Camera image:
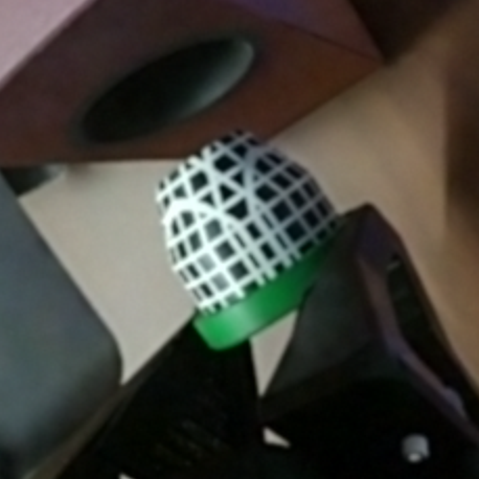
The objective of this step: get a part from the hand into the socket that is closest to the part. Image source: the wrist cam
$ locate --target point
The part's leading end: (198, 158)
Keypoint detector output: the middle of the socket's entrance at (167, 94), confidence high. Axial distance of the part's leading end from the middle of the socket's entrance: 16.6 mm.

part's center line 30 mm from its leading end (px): (272, 265)
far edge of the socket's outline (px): (181, 120)
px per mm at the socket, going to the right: 4.3
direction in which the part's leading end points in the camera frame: [-0.57, -0.82, -0.02]
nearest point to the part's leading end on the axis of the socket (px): (199, 155)
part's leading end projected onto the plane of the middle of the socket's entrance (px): (167, 98)
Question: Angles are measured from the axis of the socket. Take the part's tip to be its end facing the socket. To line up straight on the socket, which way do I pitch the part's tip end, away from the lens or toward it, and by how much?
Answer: Away from the lens, 10°
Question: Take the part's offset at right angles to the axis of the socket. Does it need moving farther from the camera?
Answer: No.
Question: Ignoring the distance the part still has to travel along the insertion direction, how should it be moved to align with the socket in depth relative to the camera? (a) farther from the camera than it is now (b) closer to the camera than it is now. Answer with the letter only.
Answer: b
